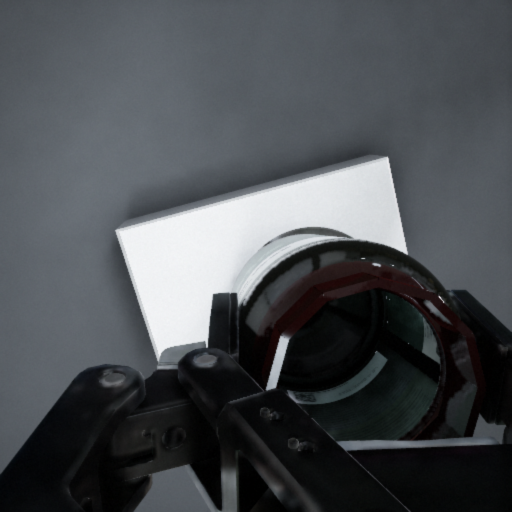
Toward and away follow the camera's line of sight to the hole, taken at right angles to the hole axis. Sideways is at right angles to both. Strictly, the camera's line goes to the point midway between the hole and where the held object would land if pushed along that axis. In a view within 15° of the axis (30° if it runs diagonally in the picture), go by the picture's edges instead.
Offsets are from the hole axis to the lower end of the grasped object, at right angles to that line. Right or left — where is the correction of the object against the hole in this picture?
Right
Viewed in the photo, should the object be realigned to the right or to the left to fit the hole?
Right
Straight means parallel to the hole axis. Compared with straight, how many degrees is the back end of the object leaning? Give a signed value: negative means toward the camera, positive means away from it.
-8°
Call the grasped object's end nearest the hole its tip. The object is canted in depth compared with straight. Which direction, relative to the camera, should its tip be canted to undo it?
Toward the camera
